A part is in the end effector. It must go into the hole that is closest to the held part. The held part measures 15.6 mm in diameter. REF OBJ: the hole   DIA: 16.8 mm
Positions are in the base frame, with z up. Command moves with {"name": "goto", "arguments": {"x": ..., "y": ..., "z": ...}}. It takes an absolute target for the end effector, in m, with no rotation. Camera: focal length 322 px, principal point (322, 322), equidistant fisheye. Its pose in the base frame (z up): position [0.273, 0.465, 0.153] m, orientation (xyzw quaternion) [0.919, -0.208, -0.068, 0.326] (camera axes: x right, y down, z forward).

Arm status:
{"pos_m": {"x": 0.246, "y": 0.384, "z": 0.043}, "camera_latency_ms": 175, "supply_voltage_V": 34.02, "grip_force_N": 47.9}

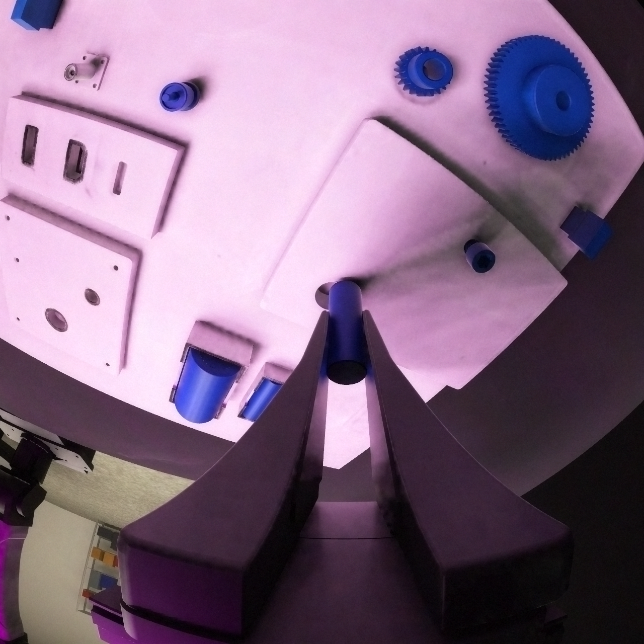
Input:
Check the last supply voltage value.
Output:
34.02 V
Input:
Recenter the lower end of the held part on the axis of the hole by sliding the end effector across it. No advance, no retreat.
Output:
{"name": "goto", "arguments": {"x": 0.239, "y": 0.383, "z": 0.043}}
